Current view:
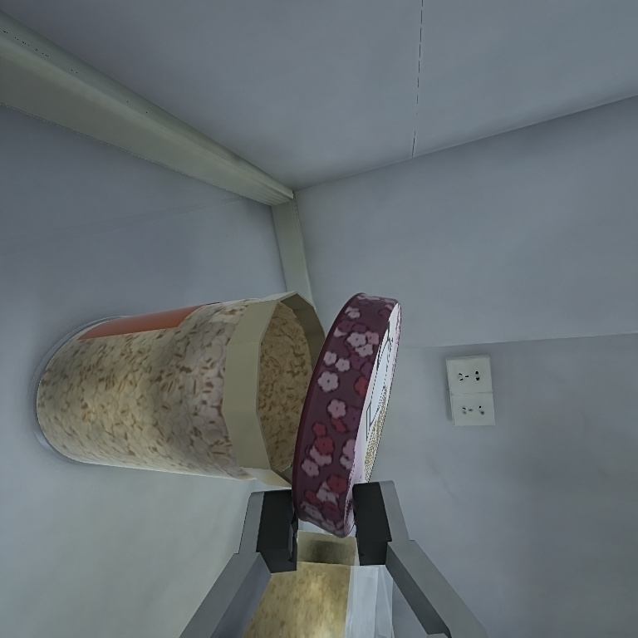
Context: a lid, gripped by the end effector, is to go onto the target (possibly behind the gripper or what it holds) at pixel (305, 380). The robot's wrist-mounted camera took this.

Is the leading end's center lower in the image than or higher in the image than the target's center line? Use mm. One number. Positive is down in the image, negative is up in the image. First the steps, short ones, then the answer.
Leading end at [342, 396], target at [305, 380]
Gap along the axis ≈ 19.8 mm
Pushed straight on, it lands at [305, 396]
Its miss has a component of 16.5 px down in the image
Scale that way ≈ 1.98 px/mm
Offset = 16.5 / 1.98 = 8.3 mm
Final answer: 8.3

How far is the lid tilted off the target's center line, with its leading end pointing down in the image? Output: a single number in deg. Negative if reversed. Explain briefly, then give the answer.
Leading end at [342, 396]
10 mm back along its center line: [362, 402]
If it were straight, that would be at [362, 395]
The difference has a component of 6.3 px down in the image
At about 2.18 px/mm, that's 6.3 / 2.18 = 2.9 mm
Its back end leans asin(2.9 / 10) = 17° that way, so its leading end points up in the image
Final answer: -17
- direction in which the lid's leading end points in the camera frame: [-0.91, -0.18, 0.38]
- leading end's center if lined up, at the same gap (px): [342, 378]
